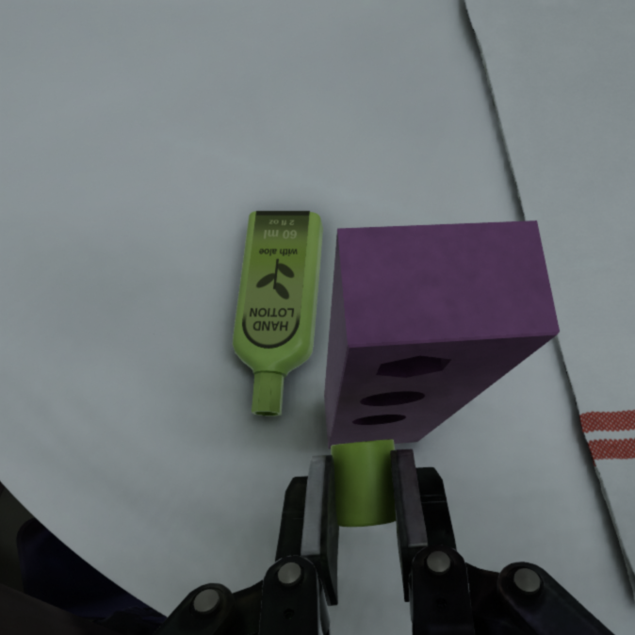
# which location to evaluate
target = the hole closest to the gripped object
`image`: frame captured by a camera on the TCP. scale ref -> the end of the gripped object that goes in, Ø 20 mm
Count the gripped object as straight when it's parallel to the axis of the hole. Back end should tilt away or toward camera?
toward
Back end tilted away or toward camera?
away
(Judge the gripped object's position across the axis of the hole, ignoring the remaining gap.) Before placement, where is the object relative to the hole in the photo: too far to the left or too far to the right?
It's too far to the left.
